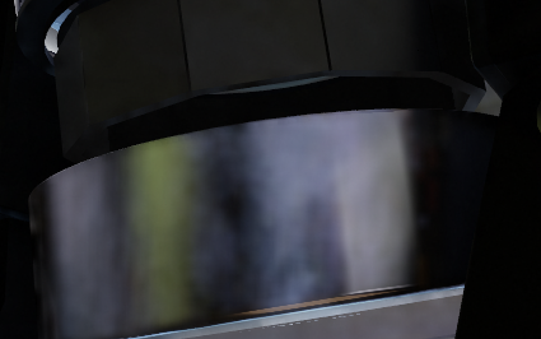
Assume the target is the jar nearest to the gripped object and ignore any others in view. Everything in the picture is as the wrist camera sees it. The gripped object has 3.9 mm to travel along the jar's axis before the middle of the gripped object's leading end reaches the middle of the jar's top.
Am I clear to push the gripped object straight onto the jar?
Yes. It's lined up and straight, so slide it straight on.
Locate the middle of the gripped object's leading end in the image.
[288, 177]
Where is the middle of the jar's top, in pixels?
[283, 136]
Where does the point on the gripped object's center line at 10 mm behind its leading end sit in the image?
[302, 288]
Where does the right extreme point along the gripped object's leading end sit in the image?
[518, 146]
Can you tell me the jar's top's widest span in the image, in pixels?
418
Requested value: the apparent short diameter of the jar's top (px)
95
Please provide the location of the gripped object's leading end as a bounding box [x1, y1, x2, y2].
[27, 107, 525, 223]
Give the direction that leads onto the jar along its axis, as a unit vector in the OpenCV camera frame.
[-0.16, -0.97, 0.17]
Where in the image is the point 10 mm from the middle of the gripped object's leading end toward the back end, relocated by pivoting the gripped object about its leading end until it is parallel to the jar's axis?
[304, 288]
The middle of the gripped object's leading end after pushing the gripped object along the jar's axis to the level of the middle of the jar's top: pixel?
[281, 136]
